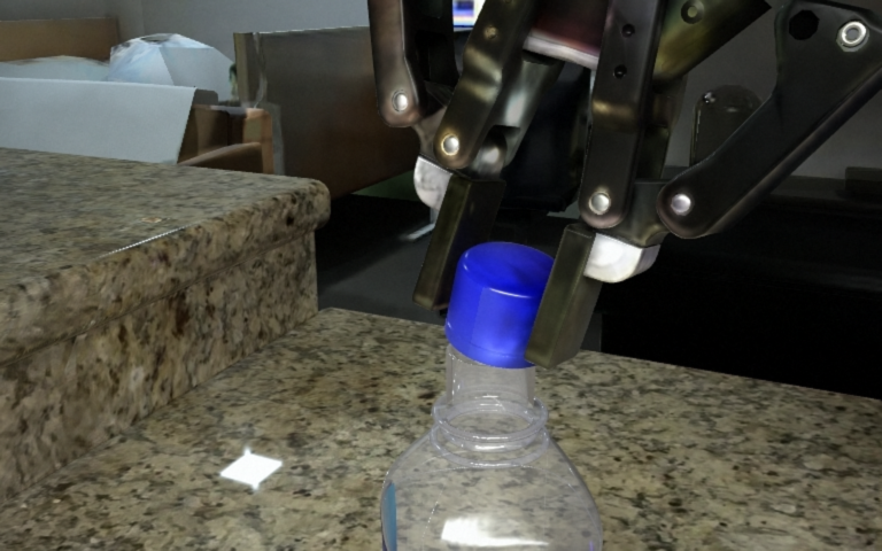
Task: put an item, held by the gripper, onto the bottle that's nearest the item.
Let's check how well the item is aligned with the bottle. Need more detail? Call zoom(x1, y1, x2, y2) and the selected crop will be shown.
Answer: zoom(430, 240, 600, 410)
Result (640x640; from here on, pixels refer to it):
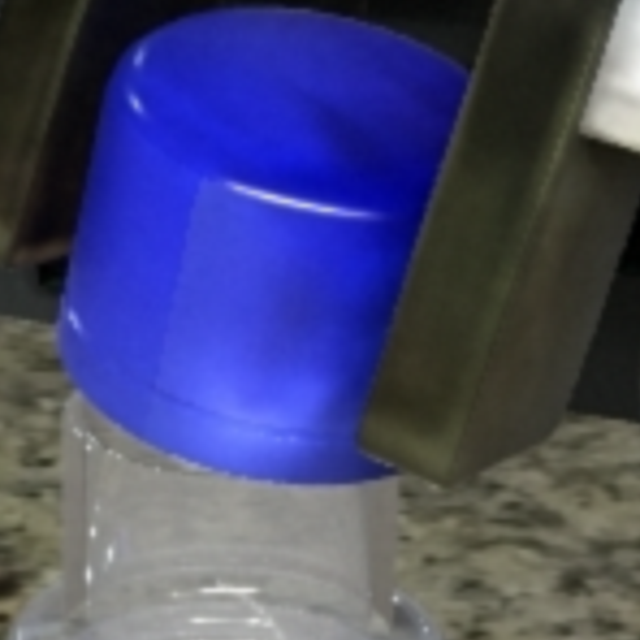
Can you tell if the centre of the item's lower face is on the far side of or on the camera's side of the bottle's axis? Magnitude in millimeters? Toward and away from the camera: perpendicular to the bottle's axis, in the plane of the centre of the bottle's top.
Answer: 1 mm to the camera's side
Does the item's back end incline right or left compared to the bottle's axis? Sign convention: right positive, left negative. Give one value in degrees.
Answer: 9
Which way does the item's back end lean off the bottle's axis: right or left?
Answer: right
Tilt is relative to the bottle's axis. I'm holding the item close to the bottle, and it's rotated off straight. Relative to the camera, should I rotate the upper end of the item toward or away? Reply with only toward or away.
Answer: away
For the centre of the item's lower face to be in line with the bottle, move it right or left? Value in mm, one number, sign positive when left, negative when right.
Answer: 2
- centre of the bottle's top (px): (231,414)
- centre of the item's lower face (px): (261,365)
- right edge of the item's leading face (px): (467,399)
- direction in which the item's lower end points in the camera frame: [-0.15, 0.87, 0.48]
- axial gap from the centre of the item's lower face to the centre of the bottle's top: 5 mm
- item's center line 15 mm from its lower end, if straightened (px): (265,173)
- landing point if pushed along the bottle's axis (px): (260,423)
